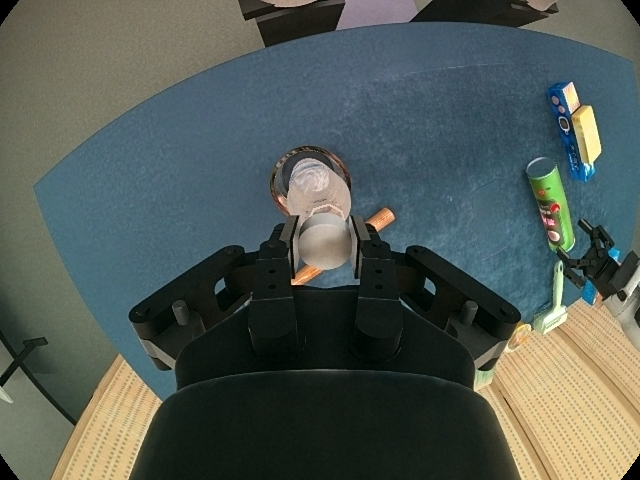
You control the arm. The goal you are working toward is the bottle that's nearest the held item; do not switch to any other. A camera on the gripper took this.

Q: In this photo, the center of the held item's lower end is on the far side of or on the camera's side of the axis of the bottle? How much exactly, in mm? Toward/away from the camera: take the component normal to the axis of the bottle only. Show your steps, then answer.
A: Leading end at (324, 235), bottle at (326, 223)
Gap along the axis ≈ 9.8 mm
Pushed straight on, it lands at (323, 230)
Its miss has a component of 5.9 px away from the camera
Scale that way ≈ 1.52 px/mm
Offset = 5.9 / 1.52 = 3.9 mm
Answer: 3.9 mm to the far side
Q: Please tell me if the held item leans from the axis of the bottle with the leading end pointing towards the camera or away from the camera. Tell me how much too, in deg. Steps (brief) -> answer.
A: If it were straight, the held item would be seen about 21° from end-on
It's seen about 31° from end-on
Its back end leans 31 - 21 = 10° away from the camera, so its leading end points towards the camera
Answer: 10° towards
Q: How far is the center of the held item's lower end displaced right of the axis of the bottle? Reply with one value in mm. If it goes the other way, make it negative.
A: -3.2
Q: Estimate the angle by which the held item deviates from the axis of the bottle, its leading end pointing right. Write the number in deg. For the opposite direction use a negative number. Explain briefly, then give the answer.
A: Leading end at (324, 235)
10 mm back along its center line: (324, 245)
If it were straight, that would be at (326, 242)
The difference has a component of 2.4 px left
At about 1.8 px/mm, that's 2.4 / 1.8 = 1.3 mm
Its back end leans asin(1.3 / 10) = 7° that way, so its leading end points right
Answer: +7
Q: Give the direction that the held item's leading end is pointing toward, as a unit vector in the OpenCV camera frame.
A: [0.01, -0.53, 0.85]
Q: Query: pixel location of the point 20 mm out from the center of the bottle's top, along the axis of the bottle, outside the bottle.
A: (330, 234)
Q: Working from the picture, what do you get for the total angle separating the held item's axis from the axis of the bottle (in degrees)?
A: 12
